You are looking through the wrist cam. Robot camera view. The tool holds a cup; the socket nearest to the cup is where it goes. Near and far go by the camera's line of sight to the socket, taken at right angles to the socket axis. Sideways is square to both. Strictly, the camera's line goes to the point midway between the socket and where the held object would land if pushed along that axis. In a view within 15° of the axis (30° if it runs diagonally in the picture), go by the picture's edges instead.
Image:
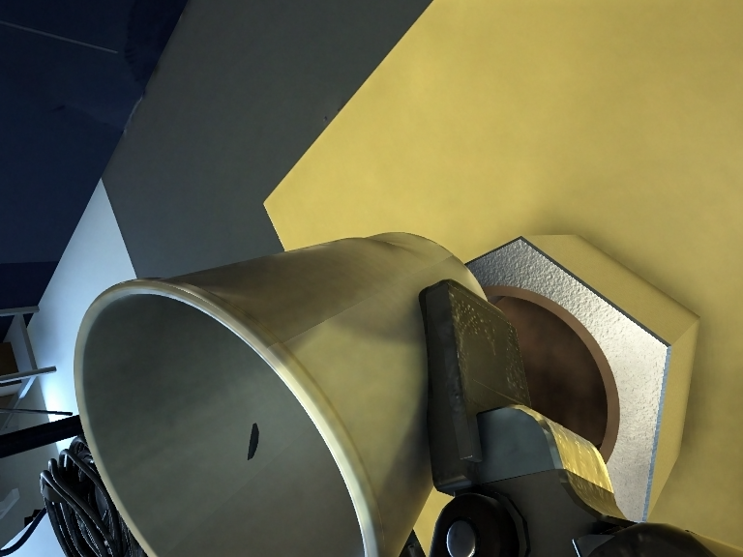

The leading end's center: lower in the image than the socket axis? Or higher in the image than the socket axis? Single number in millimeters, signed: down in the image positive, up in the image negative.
-29.4

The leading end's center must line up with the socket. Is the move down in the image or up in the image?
down

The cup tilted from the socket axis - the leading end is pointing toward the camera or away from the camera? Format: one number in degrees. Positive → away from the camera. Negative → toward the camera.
1

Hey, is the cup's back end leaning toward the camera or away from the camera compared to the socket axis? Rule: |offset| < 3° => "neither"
neither

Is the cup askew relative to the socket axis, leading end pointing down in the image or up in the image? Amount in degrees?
up, 15°

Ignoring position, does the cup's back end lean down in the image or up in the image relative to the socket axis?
down

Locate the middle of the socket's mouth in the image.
(505, 392)

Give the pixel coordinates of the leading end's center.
(409, 318)

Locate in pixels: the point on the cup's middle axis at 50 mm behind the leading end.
(290, 413)

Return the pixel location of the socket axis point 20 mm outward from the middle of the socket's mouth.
(474, 409)

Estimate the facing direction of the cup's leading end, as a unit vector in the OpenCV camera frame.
[0.52, -0.29, 0.81]

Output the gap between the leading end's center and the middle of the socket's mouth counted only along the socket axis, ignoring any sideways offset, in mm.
35.6 mm

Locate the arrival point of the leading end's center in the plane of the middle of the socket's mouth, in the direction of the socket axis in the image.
(473, 303)

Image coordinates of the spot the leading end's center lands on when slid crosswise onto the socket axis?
(446, 426)

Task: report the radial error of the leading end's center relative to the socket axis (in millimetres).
29.5 mm
